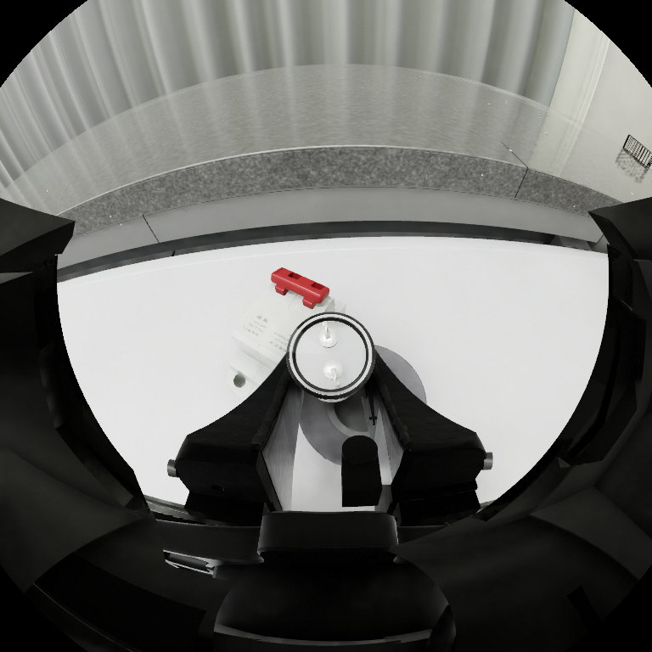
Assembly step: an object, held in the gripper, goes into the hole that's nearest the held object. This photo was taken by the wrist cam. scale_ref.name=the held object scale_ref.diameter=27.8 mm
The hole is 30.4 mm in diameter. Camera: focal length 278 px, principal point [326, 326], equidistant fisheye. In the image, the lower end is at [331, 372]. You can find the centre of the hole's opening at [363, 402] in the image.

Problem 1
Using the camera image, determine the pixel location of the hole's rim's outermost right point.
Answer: [392, 406]
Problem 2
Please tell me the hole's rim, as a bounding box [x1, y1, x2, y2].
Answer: [333, 374, 392, 431]
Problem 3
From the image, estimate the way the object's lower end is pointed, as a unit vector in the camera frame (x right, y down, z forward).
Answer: [0.03, 0.29, 0.96]
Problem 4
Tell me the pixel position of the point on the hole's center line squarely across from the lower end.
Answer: [366, 392]
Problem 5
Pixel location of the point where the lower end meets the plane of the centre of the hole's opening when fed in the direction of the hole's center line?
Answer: [332, 384]
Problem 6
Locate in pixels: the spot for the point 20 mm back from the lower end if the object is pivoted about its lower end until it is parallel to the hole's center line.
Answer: [331, 354]
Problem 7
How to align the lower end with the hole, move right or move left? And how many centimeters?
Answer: 1.7 cm right
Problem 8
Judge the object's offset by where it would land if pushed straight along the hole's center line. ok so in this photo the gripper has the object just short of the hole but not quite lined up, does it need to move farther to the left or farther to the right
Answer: farther to the right
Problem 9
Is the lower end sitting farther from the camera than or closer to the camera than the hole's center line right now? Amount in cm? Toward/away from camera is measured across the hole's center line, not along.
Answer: 0.8 cm farther
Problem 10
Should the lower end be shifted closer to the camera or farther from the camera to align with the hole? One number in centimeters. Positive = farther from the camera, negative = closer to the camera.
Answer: -0.8
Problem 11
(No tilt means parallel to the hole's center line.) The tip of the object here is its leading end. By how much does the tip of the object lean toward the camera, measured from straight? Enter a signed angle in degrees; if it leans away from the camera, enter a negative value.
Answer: -12°
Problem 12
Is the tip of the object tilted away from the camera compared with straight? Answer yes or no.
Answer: yes
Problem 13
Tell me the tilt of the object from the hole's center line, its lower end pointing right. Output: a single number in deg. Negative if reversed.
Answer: -2
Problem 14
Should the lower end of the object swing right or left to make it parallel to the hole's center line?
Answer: Right
